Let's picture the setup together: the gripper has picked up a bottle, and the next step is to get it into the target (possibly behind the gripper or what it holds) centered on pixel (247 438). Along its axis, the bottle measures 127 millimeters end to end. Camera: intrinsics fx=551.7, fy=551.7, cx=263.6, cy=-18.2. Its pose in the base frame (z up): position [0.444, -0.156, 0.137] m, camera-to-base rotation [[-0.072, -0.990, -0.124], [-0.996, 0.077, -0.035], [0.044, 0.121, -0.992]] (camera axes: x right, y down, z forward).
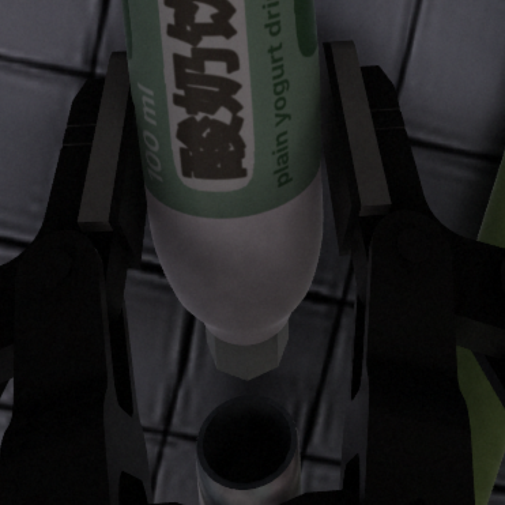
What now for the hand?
Swing the bottle's back end 12.1° away from the camera, pivoting on its leading end. Shift the bottle 2.2 mm left and 4.3 mm towards the camera. Then slide it straight in.

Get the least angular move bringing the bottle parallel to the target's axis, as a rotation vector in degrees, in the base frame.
[0, 12, 1]

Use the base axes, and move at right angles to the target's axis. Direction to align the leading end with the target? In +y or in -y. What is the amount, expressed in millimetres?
1.9 mm +y

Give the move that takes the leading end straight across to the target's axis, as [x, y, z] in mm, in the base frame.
[0.0, 1.9, 4.4]

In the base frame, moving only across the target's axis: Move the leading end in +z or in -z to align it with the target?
+z
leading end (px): [247, 340]
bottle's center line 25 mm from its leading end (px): [242, 260]
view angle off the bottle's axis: 38.7°
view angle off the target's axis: 44.1°
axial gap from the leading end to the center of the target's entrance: 22.3 mm
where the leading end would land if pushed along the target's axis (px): [254, 421]
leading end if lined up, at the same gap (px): [240, 354]
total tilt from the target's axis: 12.1°
